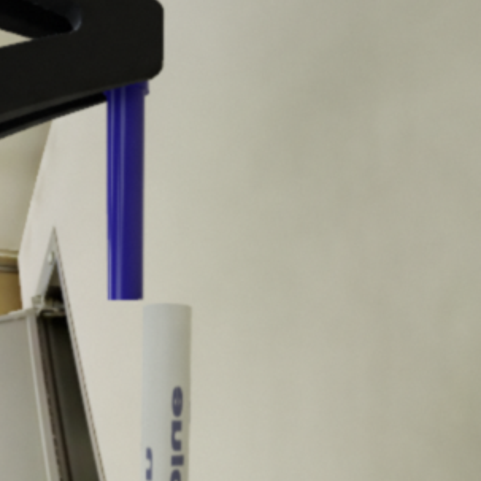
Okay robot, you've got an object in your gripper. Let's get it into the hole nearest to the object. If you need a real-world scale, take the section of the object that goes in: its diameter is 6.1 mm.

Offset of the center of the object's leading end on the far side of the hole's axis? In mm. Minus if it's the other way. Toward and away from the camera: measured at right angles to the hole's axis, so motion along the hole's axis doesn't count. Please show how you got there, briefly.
Leading end at (125,299), hole at (167,307)
Gap along the axis ≈ 1.2 mm
Pushed straight in, it lands at (125,306)
Its miss has a component of 0.3 px further from the camera
Scale that way ≈ 0.91 px/mm
Offset = 0.3 / 0.91 = 0.3 mm
So: 0.3
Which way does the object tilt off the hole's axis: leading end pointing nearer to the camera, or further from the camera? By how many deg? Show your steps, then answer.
Leading end at (125,299)
30 mm back along its center line: (125,127)
If it were straight, that would be at (130,138)
The difference has a component of 14.5 px nearer to the camera
At about 2.47 px/mm, that's 14.5 / 2.47 = 5.9 mm
Its tail end leans asin(5.9 / 30) = 11° that way, so its leading end points further from the camera
So: Further, 11 degrees
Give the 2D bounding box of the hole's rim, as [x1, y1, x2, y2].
[147, 304, 187, 310]
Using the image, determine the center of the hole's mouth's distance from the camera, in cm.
9.5 cm
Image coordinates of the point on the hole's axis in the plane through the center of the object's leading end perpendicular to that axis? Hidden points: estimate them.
(167,300)
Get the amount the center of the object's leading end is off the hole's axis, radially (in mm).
7.0 mm
